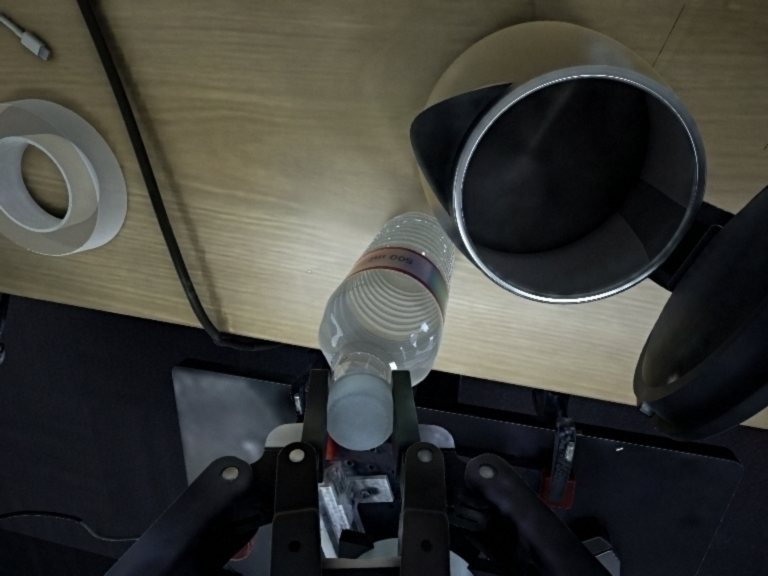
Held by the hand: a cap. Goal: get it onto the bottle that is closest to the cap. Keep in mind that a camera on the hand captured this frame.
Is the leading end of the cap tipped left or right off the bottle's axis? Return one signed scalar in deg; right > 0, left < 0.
-10.0
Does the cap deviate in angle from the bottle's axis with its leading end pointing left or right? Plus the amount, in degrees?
10.0 degrees left
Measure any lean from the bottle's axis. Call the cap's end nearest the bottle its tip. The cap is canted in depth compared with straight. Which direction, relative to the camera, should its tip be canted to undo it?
Toward the camera
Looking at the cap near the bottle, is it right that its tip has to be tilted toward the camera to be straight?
Yes
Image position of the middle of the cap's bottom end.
x=360, y=404
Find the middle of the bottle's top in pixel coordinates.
x=357, y=387
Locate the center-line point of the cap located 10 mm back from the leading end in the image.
x=360, y=417
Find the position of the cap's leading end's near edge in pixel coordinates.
x=371, y=372
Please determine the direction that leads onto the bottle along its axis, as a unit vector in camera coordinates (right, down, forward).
[0.19, -0.38, 0.90]
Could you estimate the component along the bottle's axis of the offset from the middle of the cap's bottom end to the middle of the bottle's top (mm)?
10
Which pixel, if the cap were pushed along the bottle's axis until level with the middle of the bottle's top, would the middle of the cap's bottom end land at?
x=366, y=389
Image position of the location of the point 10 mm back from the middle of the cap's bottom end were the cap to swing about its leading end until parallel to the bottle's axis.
x=354, y=420
